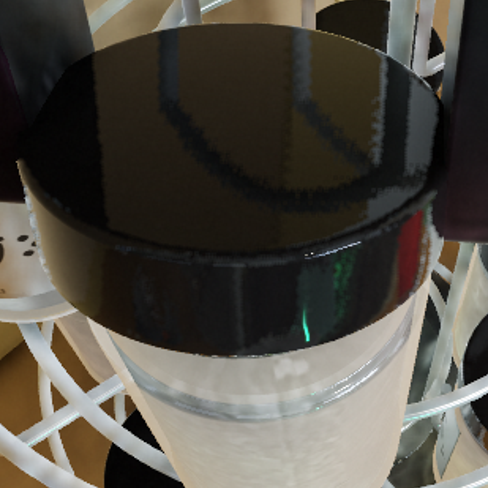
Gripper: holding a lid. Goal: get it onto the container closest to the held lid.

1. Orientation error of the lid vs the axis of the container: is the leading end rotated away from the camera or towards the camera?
towards

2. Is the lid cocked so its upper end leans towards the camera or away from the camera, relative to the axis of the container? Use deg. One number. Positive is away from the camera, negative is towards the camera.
22

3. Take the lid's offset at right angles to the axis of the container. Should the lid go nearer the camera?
No

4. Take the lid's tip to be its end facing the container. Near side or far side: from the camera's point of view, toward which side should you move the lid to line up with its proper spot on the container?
Far side

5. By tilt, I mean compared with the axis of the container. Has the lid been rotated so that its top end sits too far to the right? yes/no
yes
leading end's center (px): (247, 213)
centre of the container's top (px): (257, 249)
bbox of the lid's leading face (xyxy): [37, 108, 444, 357]
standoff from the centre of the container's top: 10.1 mm
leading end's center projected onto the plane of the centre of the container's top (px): (254, 255)
